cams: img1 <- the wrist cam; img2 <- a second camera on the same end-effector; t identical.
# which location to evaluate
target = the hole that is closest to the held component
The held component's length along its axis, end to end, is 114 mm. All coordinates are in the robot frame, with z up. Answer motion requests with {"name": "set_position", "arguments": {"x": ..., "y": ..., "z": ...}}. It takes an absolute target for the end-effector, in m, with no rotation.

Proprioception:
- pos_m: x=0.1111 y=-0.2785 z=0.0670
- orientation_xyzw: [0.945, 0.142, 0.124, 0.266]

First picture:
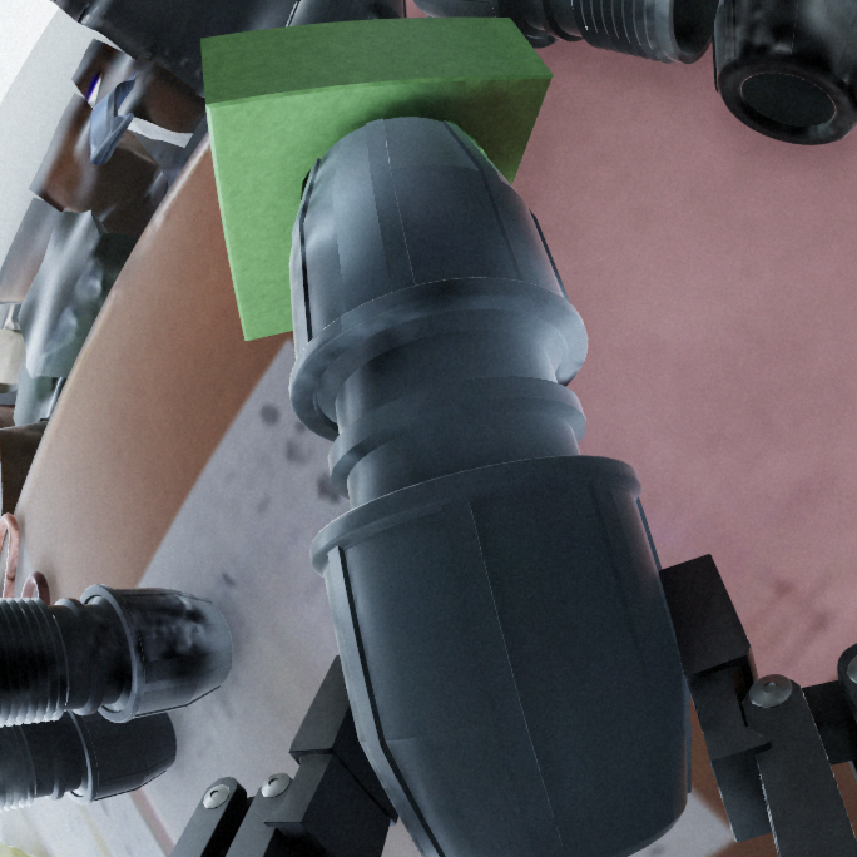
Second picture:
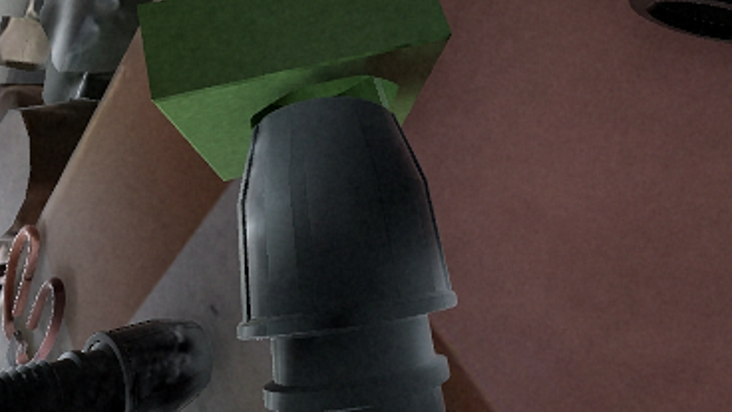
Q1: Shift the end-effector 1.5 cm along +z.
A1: {"name": "set_position", "arguments": {"x": 0.1111, "y": -0.2785, "z": 0.0820}}
